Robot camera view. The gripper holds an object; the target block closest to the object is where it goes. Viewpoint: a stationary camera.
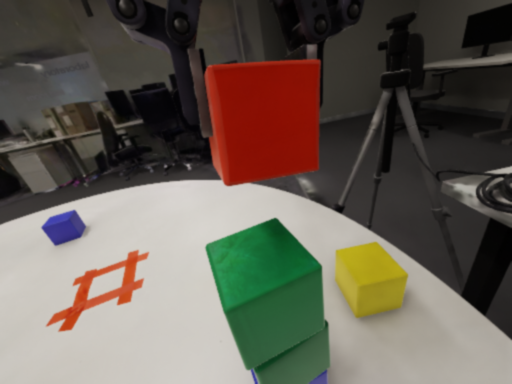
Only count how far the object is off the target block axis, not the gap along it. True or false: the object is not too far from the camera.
False
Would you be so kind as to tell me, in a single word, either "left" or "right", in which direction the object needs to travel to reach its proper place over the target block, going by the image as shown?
left
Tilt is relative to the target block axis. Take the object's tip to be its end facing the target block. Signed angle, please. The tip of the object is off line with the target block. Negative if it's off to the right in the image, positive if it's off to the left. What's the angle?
5°
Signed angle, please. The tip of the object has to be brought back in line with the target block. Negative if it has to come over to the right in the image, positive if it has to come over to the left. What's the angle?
-5°
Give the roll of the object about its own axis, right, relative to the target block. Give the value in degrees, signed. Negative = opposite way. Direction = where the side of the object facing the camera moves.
-4
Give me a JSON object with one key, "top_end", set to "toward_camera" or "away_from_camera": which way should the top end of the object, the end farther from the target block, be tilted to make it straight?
{"top_end": "toward_camera"}
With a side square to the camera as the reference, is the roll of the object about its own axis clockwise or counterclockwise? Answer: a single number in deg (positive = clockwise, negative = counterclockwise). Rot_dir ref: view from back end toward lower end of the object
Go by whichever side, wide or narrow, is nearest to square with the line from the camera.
-17
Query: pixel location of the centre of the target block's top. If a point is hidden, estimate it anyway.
(256, 253)
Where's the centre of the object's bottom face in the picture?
(260, 168)
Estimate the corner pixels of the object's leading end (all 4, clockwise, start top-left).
(213, 166), (282, 156), (321, 170), (225, 188)
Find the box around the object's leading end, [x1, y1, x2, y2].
[213, 156, 321, 188]
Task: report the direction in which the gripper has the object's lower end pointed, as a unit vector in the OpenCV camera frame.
[0.09, 0.93, 0.34]
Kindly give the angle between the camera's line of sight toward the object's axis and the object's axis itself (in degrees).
76
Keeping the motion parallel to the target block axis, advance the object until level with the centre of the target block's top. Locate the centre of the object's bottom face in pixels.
(269, 218)
